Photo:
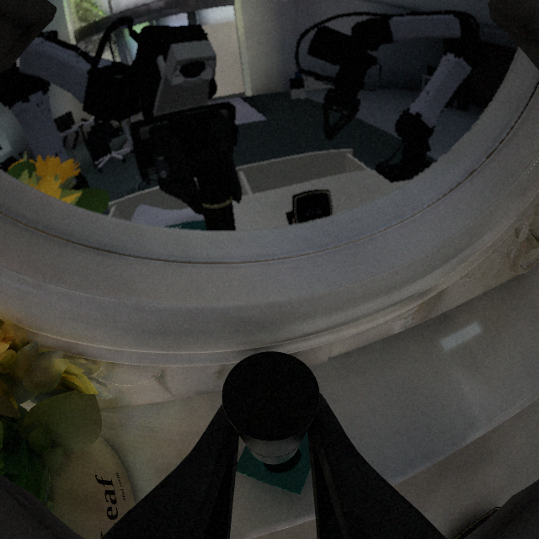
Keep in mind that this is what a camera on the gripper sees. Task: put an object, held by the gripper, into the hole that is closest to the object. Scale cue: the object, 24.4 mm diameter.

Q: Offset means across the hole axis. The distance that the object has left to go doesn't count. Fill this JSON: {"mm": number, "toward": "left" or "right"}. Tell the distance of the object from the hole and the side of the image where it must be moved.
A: {"mm": 1, "toward": "right"}
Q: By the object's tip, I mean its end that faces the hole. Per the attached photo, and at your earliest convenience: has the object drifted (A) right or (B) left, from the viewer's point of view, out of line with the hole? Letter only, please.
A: B
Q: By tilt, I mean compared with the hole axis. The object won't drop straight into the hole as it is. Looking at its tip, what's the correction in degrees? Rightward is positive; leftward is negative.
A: +4°
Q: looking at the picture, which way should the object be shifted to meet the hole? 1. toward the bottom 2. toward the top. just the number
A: 1
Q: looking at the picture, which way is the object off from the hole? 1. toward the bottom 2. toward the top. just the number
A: 2
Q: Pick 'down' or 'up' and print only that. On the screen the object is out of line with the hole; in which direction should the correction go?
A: down
